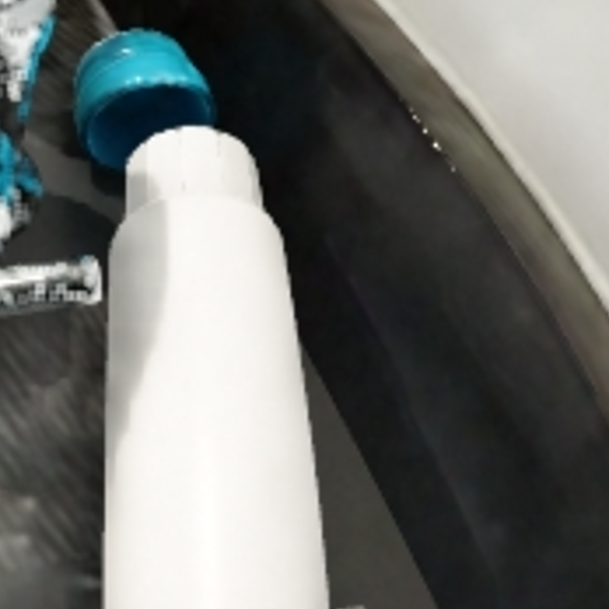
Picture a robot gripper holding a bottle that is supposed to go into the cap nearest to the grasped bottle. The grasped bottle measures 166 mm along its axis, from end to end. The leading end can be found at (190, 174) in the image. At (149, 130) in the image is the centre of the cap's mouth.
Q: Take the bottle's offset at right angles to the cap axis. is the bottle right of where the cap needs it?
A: yes
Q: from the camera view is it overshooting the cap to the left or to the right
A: to the right
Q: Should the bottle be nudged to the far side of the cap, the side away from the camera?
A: Yes
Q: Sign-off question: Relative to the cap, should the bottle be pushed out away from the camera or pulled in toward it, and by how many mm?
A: Out away from the camera, 3 mm
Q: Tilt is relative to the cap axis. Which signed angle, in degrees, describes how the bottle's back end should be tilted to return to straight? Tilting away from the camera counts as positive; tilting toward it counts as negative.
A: +9°
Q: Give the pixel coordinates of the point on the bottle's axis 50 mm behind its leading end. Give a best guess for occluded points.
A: (202, 345)
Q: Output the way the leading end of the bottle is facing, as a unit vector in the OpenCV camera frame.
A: [-0.02, -0.84, 0.55]
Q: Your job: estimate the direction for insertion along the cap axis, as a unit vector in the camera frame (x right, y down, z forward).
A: [-0.24, -0.86, 0.44]
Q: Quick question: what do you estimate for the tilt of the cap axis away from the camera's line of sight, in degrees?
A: 49°
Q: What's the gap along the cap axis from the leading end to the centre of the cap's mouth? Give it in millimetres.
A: 21 mm
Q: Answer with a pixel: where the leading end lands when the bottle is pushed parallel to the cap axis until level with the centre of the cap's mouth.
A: (169, 116)
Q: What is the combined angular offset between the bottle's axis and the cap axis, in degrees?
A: 14°
